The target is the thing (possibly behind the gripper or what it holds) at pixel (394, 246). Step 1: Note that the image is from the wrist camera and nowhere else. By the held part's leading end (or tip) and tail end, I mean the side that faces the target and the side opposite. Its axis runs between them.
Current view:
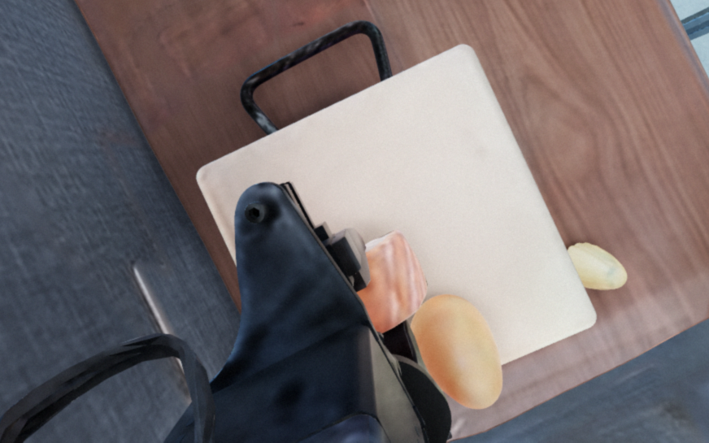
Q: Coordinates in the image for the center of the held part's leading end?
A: (363, 281)
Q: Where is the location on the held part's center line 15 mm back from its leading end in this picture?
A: (363, 293)
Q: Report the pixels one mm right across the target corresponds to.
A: 2.1
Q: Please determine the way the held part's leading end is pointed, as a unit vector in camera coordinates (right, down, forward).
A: [0.04, -0.02, 1.00]
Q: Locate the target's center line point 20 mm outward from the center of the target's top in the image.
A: (398, 255)
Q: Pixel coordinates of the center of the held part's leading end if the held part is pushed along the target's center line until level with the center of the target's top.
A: (363, 272)
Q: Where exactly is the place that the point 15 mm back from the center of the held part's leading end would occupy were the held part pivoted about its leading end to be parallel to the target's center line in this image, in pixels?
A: (364, 293)
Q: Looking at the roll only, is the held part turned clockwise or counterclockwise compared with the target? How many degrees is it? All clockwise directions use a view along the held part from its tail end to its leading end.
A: counterclockwise, 3 degrees
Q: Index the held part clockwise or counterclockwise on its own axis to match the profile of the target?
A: clockwise
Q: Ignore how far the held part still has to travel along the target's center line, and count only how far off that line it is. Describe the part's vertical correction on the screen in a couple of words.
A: Move it up
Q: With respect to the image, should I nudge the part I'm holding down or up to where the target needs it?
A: up
